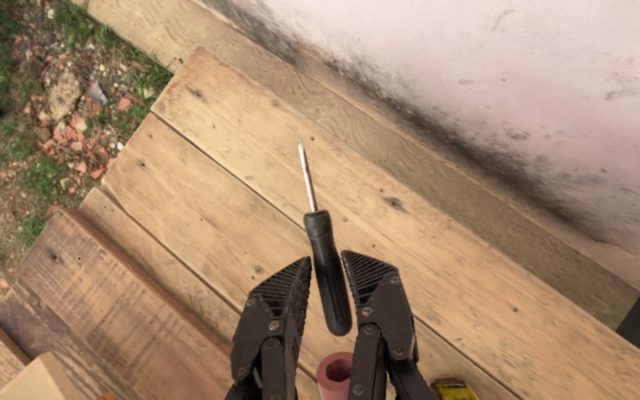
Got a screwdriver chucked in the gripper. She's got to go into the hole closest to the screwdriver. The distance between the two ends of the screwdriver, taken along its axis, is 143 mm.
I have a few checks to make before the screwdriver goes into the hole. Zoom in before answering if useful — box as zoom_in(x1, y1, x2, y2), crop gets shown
zoom_in(260, 200, 460, 400)
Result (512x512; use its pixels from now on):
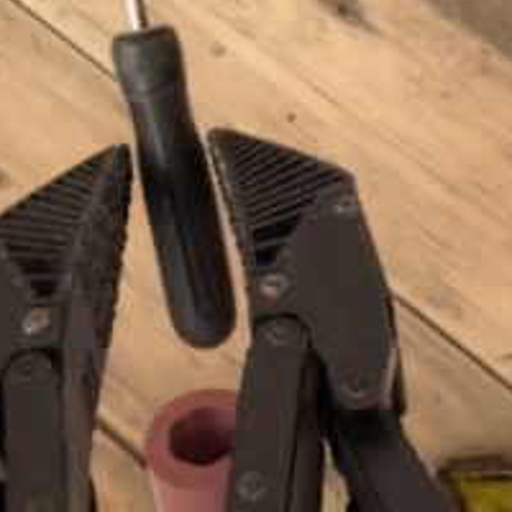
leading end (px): [209, 344]
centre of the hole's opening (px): [204, 434]
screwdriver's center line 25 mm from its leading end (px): [191, 258]
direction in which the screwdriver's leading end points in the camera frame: [0.20, 0.98, 0.07]
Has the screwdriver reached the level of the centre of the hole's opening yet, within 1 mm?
no
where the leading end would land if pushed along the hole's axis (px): [229, 432]
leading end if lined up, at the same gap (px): [183, 347]
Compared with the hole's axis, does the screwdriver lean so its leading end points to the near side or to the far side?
near side
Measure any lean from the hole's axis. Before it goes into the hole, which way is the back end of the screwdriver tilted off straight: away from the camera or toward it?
The back end is tilted 9° away from the camera.
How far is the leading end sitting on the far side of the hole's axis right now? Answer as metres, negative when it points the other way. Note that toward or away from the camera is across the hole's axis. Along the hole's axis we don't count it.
-0.0014
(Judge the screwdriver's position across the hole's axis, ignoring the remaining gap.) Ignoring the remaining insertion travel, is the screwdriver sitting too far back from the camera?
No.
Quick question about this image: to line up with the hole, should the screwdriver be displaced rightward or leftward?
It should be displaced leftward.
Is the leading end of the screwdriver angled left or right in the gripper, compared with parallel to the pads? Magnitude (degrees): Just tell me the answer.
1° right
